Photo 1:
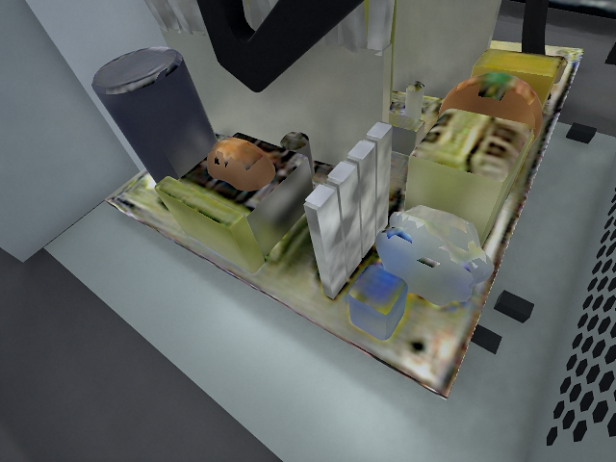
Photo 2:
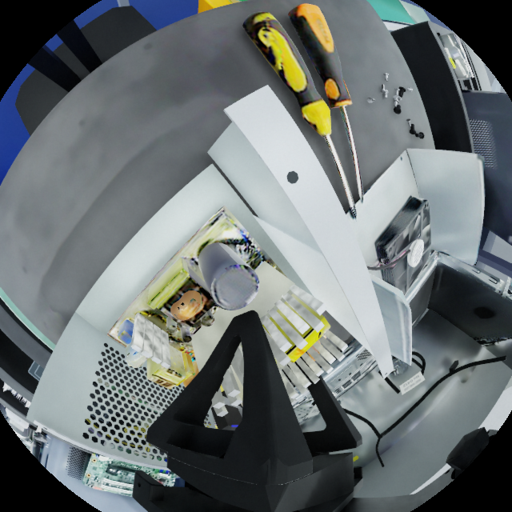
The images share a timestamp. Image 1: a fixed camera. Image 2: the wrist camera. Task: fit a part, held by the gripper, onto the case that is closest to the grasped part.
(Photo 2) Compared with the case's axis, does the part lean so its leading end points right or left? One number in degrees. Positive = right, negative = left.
-4

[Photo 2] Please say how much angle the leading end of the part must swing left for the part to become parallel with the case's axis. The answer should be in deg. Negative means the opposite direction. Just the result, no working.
-4

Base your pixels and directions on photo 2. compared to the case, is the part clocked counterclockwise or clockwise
counterclockwise

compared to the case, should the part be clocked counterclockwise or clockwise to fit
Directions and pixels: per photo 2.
clockwise

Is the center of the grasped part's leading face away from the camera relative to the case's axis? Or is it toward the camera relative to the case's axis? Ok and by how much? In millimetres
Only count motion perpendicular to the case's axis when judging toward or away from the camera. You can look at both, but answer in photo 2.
Away, 16.3 mm

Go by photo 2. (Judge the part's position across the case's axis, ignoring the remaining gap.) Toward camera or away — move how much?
16.3 mm toward the camera.

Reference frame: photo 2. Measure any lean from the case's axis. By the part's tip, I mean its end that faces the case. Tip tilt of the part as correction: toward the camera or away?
As correction, the tip should be tilted 2° toward the camera.

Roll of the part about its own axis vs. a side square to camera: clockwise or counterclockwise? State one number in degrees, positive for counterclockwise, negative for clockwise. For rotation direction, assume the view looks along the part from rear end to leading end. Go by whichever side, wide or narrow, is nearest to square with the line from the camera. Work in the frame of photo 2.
+23

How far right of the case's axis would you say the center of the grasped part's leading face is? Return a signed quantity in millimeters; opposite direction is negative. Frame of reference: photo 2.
+16.7

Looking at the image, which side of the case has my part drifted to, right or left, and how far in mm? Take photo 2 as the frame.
Right, 16.7 mm

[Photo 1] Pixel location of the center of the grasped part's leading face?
(359, 124)

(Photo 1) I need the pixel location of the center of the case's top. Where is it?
(339, 191)

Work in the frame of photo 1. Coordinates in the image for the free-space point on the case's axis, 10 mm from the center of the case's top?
(339, 169)

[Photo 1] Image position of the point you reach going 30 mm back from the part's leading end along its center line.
(355, 30)

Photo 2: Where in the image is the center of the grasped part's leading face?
(233, 333)

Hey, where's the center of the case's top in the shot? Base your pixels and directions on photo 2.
(203, 314)

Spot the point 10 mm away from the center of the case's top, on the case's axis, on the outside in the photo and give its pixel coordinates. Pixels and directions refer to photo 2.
(205, 322)

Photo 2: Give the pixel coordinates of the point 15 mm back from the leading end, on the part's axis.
(240, 346)

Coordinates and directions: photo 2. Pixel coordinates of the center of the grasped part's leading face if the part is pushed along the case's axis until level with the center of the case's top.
(230, 324)

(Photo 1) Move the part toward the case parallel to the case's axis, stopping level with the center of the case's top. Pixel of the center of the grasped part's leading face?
(358, 146)

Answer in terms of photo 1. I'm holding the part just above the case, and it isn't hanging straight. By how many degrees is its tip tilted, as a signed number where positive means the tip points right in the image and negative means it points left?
4°

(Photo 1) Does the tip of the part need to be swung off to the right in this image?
No.
